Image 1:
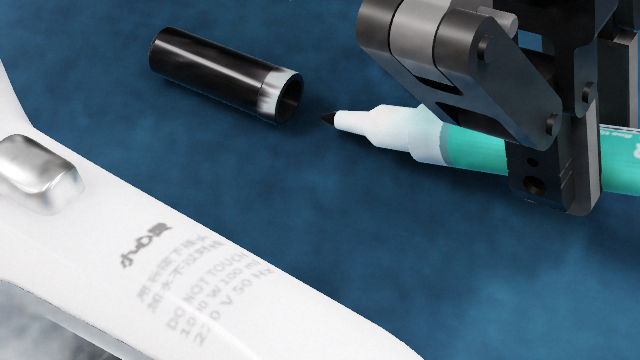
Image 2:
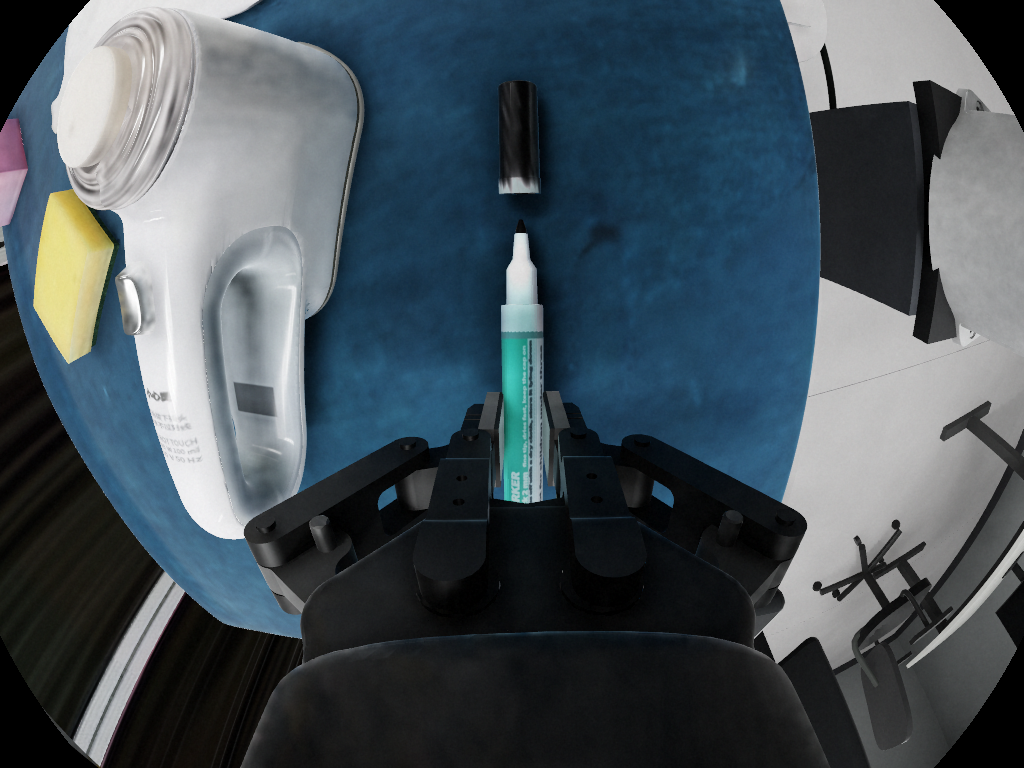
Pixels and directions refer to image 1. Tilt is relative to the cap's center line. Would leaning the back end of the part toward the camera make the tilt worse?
Yes
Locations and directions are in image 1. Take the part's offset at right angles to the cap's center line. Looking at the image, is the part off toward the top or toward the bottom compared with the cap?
It's off toward the bottom of the image.
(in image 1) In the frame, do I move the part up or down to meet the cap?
up
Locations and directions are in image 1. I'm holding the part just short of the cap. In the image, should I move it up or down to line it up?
up
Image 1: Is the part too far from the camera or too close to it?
Too far from the camera, by 2 mm.
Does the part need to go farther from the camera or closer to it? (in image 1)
Closer to the camera, by 2 mm.
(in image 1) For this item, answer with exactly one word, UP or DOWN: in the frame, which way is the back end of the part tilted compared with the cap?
UP
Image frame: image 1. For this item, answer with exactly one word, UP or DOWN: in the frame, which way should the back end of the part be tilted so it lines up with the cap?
DOWN
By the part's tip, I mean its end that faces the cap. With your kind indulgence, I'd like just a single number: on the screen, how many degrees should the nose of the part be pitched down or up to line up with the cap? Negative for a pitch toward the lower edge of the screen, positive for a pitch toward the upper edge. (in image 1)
+11°
